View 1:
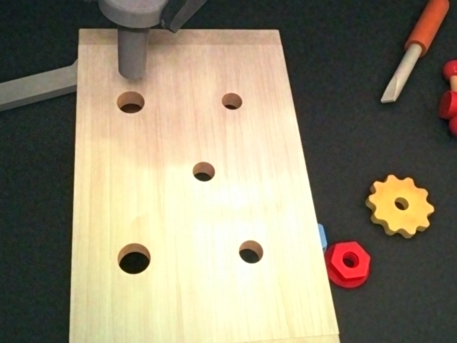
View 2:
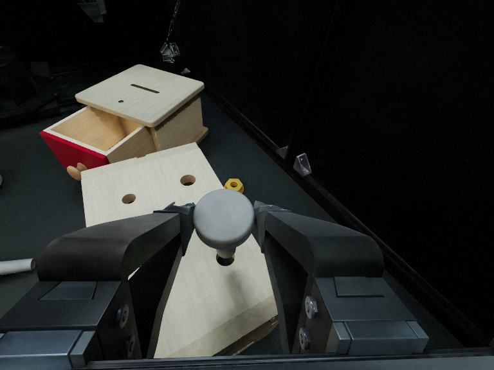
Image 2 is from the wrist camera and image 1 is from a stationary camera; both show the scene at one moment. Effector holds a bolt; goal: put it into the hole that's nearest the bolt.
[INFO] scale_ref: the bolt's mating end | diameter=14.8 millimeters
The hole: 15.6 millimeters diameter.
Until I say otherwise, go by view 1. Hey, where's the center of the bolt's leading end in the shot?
(131, 70)
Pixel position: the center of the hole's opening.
(130, 102)
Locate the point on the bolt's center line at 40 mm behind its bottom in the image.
(134, 11)
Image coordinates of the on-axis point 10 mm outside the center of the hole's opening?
(130, 91)
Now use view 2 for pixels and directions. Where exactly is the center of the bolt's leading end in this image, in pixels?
(226, 248)
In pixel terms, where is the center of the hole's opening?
(225, 256)
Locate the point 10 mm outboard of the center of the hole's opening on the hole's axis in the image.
(225, 251)
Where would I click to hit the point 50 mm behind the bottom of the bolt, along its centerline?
(224, 217)
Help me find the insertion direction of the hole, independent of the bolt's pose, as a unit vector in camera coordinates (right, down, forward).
[-0.08, 0.66, 0.75]
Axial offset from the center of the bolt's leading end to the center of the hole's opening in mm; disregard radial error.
23.7 mm
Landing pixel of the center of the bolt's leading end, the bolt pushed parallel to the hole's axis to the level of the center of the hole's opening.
(225, 261)
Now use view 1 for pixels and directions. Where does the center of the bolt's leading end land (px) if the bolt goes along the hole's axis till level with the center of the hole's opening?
(133, 96)
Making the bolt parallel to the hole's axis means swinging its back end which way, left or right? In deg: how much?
left, 4°
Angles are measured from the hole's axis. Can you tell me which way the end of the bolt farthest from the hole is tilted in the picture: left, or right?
Right
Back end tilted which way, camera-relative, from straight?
Away from the camera.
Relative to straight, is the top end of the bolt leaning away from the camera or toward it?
It leans 4 degrees away from the camera.
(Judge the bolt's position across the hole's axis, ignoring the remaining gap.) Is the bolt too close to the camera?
No.
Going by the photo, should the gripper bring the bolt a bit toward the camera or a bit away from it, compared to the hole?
A bit toward the camera, 3.9 mm.
